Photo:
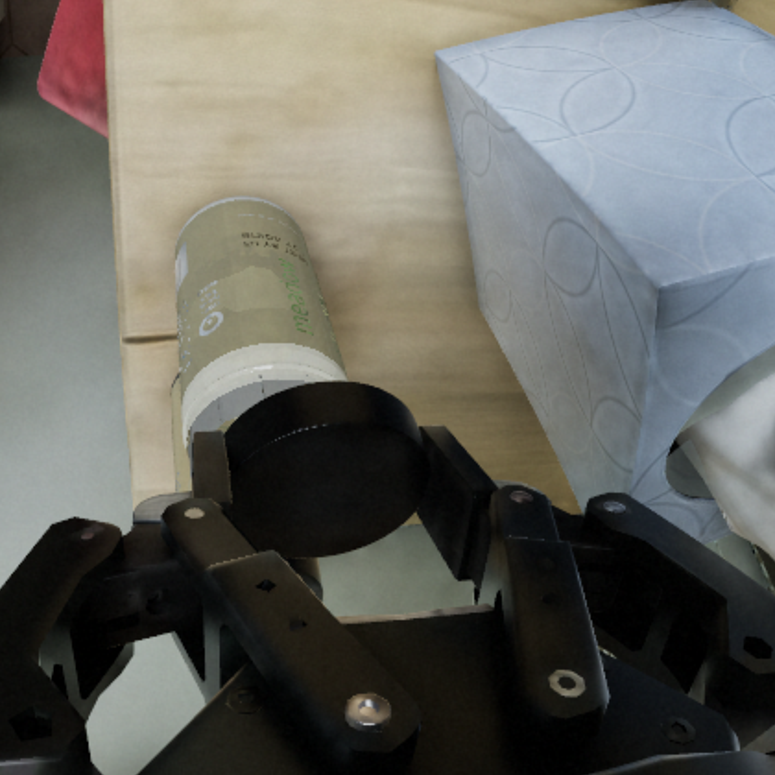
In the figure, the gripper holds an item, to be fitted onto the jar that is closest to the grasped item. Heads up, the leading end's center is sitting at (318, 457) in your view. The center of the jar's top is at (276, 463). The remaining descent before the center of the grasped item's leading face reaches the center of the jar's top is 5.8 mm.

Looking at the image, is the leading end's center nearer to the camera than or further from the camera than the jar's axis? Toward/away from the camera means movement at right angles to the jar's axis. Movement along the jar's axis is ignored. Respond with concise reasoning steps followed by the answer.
Leading end at (318, 457), jar at (276, 463)
Gap along the axis ≈ 5.8 mm
Pushed straight on, it lands at (314, 439)
Its miss has a component of 15.6 px nearer to the camera
Scale that way ≈ 2.59 px/mm
Offset = 15.6 / 2.59 = 6.0 mm
Answer: Nearer
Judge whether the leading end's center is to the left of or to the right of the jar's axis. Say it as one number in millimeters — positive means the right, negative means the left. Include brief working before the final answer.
Leading end at (318, 457), jar at (276, 463)
Gap along the axis ≈ 5.8 mm
Pushed straight on, it lands at (314, 439)
Its miss has a component of 41.9 px to the right
Scale that way ≈ 3.97 px/mm
Offset = 41.9 / 3.97 = 10.6 mm
Answer: 10.6
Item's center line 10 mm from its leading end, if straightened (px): (325, 489)
